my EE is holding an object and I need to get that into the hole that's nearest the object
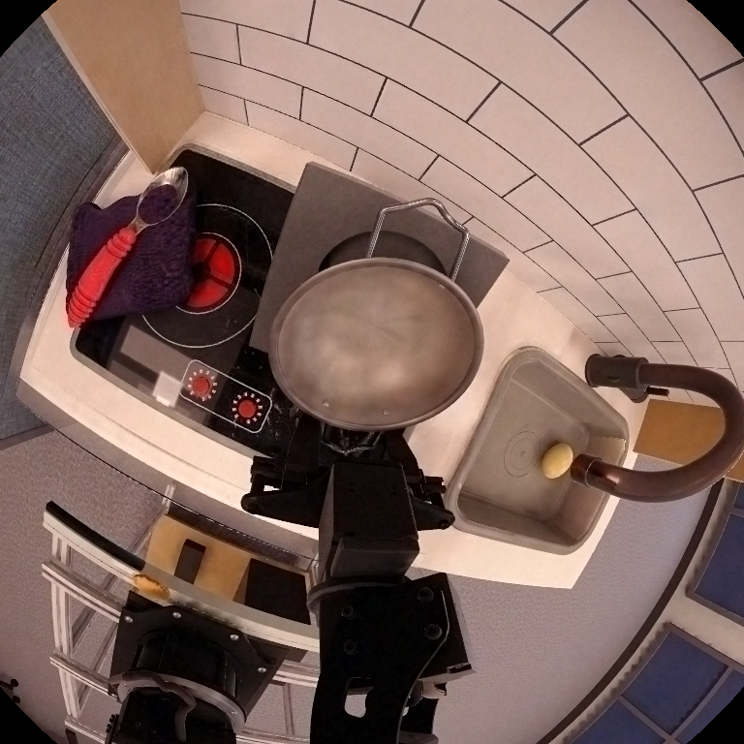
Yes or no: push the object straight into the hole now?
No. Swing the object's back end 4.9 degrees to the left, pivoting on its leading end. Shift the object 3 mm to the right and 7 mm toward the viewer. Then push it straight in.
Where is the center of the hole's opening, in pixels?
(381, 296)
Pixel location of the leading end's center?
(374, 324)
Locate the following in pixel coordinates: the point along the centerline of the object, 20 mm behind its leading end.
(376, 347)
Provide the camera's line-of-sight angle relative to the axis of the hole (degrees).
27.1 degrees
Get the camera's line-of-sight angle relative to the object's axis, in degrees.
32.8 degrees
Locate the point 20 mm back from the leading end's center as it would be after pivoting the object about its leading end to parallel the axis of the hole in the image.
(372, 347)
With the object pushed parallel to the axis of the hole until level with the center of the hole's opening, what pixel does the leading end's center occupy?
(375, 306)
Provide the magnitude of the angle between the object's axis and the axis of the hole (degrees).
5.0 degrees
